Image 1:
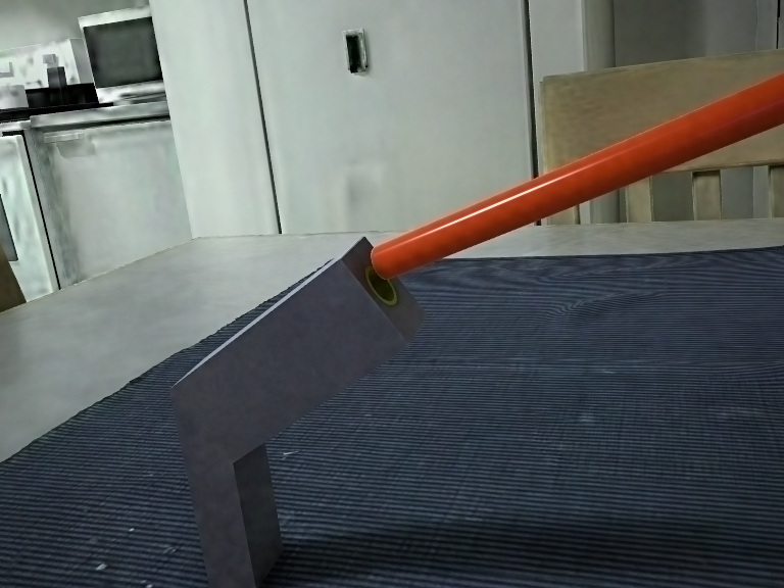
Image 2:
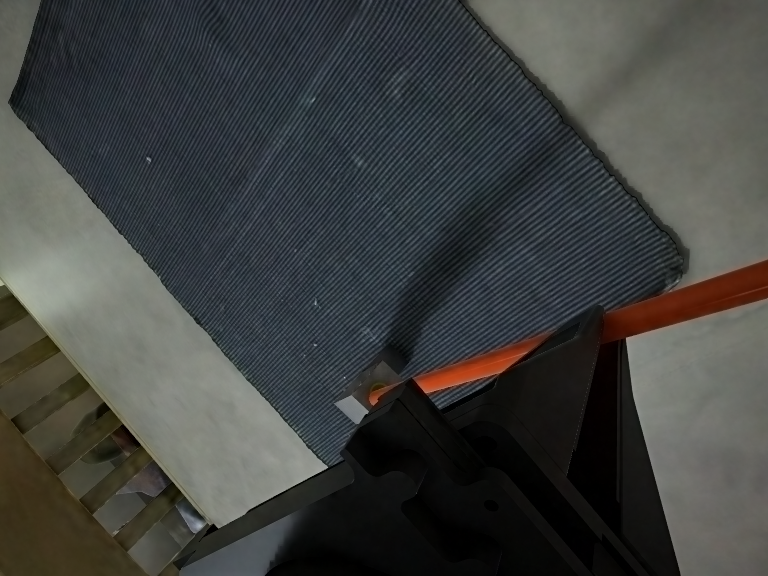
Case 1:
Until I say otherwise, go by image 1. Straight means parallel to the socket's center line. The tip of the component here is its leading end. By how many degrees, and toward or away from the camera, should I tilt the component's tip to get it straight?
7 degrees, toward the camera.

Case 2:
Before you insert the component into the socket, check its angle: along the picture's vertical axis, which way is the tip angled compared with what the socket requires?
Up

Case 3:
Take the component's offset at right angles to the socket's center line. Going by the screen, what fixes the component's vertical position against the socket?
Bring it lower

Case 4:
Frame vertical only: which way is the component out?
Toward the top

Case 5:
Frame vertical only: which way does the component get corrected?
Toward the bottom
